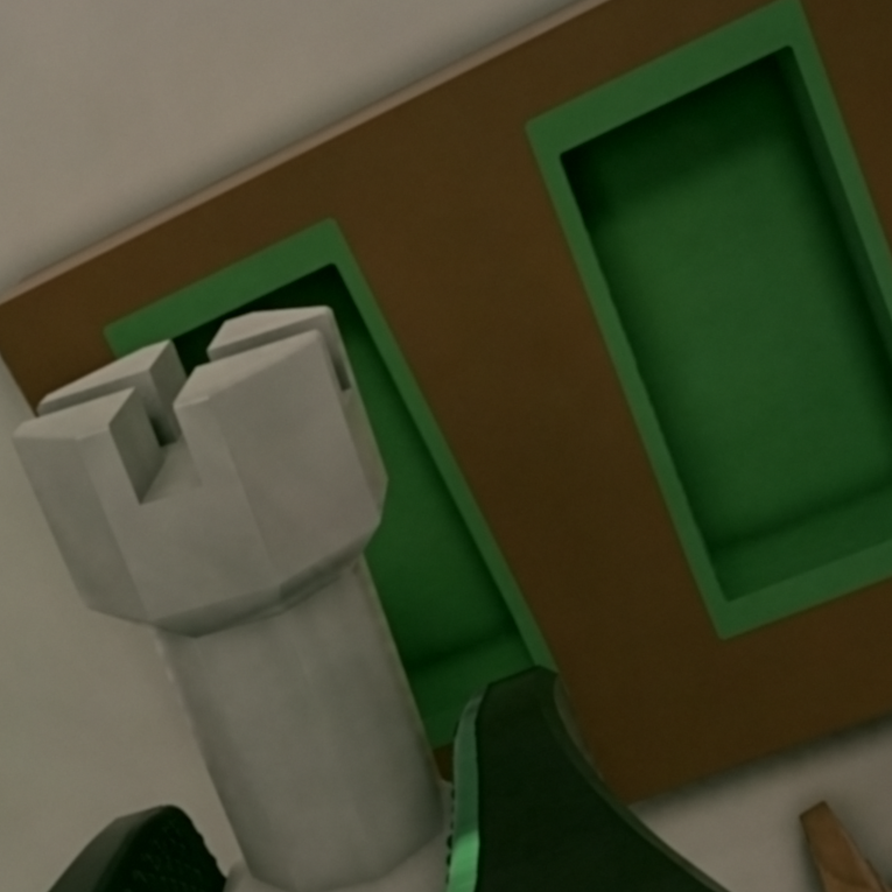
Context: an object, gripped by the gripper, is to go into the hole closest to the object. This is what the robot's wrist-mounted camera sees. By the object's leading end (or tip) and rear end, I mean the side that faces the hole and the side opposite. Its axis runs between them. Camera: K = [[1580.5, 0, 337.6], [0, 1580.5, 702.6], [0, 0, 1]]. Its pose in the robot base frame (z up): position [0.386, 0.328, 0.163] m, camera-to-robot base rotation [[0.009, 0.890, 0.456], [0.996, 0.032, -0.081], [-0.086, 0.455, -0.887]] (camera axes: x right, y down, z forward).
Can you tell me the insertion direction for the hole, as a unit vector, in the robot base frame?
[0.00, 0.00, -1.00]
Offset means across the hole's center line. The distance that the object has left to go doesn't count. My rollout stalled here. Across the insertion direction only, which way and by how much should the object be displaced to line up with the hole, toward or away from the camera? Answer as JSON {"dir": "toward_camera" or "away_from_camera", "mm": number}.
{"dir": "away_from_camera", "mm": 7.6}
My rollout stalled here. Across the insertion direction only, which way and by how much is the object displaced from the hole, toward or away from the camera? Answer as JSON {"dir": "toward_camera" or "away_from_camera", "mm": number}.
{"dir": "toward_camera", "mm": 7.6}
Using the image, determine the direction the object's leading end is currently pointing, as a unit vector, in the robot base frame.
[0.00, 0.00, -1.00]
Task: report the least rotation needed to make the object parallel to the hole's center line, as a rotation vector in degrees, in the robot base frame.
[0, 0, 0]
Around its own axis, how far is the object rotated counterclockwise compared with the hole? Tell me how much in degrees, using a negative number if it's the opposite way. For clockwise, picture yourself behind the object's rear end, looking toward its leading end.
-7
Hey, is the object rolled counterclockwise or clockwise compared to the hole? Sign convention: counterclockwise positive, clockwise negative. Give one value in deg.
-7
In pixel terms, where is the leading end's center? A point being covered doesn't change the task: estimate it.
(308, 615)
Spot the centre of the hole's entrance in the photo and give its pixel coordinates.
(340, 523)
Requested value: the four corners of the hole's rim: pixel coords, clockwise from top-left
(125, 360), (344, 256), (540, 674), (337, 752)
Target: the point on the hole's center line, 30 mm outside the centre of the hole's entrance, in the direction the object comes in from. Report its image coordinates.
(309, 653)
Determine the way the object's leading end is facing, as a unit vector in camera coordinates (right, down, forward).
[0.09, -0.45, 0.89]
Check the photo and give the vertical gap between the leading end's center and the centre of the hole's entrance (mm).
39.6 mm
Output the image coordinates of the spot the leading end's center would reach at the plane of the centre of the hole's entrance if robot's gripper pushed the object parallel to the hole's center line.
(350, 449)
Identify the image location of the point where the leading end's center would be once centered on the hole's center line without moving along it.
(296, 706)
